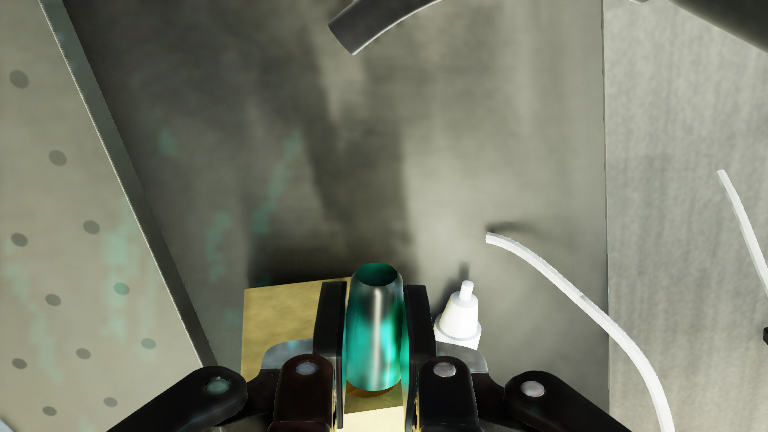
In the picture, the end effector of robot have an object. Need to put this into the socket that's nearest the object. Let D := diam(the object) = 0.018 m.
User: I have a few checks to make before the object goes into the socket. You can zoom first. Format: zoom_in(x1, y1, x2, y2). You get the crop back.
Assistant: zoom_in(310, 242, 500, 432)
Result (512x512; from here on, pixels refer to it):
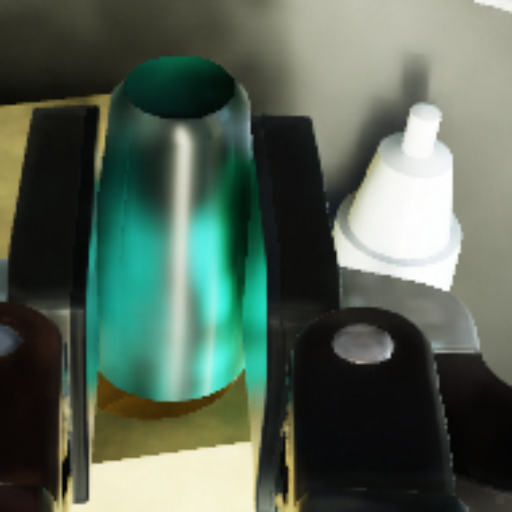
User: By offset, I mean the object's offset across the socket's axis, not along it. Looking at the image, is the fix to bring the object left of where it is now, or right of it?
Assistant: The fix is to bring it left.
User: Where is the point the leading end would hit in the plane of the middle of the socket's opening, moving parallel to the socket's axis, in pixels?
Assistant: (171, 353)
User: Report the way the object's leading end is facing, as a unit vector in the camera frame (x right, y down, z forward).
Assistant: [-0.01, 0.86, 0.51]
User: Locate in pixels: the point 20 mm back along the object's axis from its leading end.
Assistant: (171, 197)
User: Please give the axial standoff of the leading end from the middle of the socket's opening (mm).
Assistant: 1.9
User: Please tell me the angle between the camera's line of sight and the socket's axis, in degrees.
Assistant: 46
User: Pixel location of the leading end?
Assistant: (170, 341)
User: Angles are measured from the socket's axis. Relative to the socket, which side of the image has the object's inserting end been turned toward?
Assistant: Left
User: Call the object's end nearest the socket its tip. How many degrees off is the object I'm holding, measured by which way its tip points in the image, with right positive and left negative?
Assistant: -2°
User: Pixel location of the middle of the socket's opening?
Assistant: (155, 354)
